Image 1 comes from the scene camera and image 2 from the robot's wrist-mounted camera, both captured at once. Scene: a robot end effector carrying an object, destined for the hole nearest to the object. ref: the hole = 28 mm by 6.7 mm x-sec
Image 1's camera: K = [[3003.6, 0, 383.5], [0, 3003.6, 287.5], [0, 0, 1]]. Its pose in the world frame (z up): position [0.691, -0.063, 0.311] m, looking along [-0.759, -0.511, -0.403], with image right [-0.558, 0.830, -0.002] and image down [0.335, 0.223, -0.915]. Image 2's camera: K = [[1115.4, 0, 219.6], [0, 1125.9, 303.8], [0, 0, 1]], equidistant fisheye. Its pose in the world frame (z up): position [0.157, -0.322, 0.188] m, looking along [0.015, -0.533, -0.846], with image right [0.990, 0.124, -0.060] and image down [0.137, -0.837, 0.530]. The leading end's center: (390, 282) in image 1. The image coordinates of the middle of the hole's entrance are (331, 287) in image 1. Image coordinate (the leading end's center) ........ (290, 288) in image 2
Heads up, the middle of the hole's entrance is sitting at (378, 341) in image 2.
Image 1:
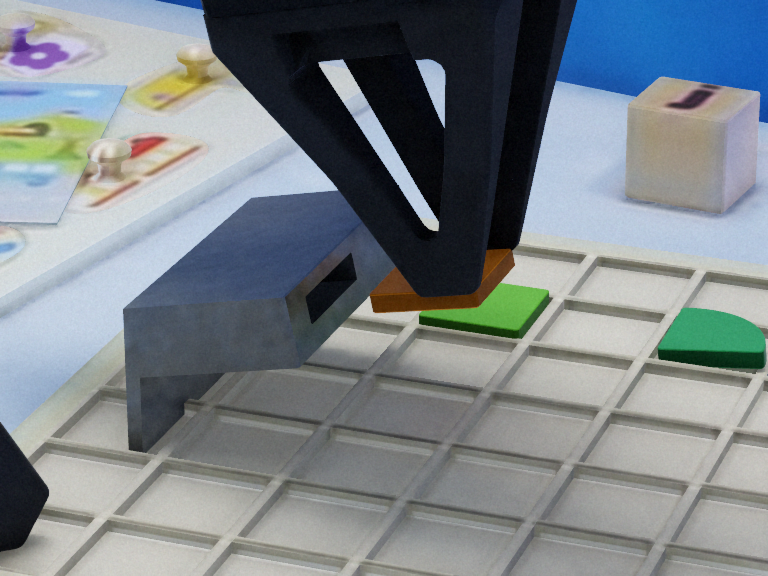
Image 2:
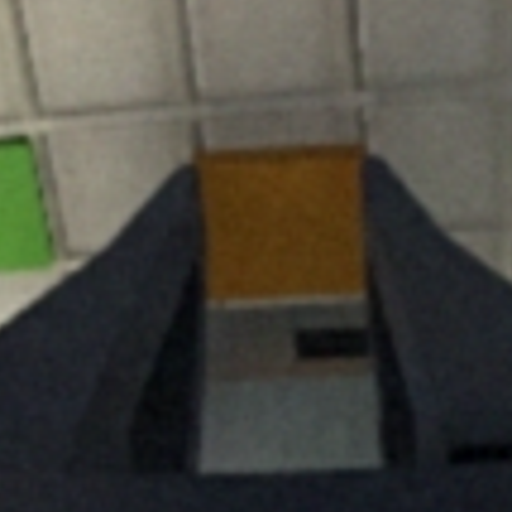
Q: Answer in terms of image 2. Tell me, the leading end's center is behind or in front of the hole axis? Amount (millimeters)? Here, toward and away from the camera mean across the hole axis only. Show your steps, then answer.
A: Image 2: leading end at (290, 288), hole at (378, 341)
Image 1: leading end at (390, 282), hole at (331, 287)
Let g be the gap along the axis, d the offset away from image 2's camera, and s the offset to the right in image 2
s ≈ -13.4 mm
In image 2 it looks 8.7 mm out along the axis: 0.69 g + 0.73 d + 0.04 s = 8.7
In image 1 it looks -0.2 mm across the axis (down is positive): 0.93 d + 0.36 s = -0.2
Solving: g = 8.1 mm, d = 5.0 mm
=> Behind, 5.0 mm

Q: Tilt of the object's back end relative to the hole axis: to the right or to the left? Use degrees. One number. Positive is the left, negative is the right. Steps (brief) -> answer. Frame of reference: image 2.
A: Leading end at (290, 288)
20 mm back along its center line: (281, 188)
If it were straight, that would be at (279, 189)
The difference has a component of 1.6 px to the right
At about 6.81 px/mm, that's 1.6 / 6.81 = 0.2 mm
Its back end leans asin(0.2 / 20) = 1° that way, so its leading end points to the left
=> -1

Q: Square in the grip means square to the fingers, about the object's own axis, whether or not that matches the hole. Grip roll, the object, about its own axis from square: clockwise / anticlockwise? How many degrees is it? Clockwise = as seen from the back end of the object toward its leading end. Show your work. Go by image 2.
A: Across its leading end, its midline runs from (208, 292) to (372, 283)
Square in the fingers, that would run from (208, 292) to (372, 284)
So it's rolled about 0°
=> 0°
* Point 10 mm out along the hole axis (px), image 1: (372, 284)
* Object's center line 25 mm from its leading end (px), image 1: (492, 277)
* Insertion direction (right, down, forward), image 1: [-0.91, 0.06, 0.40]
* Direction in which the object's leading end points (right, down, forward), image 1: [-0.91, 0.05, 0.41]
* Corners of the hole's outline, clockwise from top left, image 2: (291, 330), (462, 321), (466, 352), (291, 361)
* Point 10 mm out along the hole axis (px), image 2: (376, 296)
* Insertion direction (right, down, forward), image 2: [0.12, 0.71, 0.69]
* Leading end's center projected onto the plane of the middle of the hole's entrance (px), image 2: (294, 324)
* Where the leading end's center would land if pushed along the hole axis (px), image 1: (357, 285)
